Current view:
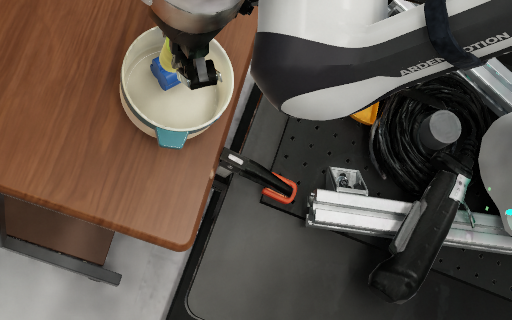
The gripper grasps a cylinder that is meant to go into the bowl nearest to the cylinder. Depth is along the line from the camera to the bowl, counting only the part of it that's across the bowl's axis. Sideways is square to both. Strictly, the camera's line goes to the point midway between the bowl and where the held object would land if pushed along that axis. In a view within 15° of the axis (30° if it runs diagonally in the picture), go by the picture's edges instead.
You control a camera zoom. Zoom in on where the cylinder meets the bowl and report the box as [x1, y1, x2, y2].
[50, 0, 300, 250]
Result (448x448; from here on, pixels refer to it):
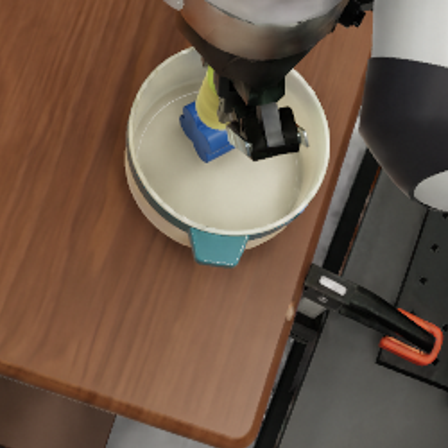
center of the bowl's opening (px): (230, 136)
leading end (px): (220, 106)
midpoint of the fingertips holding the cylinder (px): (228, 87)
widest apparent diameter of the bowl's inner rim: 196 px
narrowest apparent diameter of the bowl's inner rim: 180 px
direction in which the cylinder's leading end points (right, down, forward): [-0.22, 0.20, 0.96]
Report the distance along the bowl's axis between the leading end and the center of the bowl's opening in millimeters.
Hard to tell from this far: probably 0 to 96 mm. A closer look would settle it.
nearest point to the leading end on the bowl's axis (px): (235, 127)
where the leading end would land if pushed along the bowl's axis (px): (216, 116)
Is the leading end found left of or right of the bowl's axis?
left
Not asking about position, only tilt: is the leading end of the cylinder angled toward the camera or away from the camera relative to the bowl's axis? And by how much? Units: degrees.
away, 3 degrees
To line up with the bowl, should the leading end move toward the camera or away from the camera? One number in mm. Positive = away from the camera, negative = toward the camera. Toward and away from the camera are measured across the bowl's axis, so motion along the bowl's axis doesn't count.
-8.1
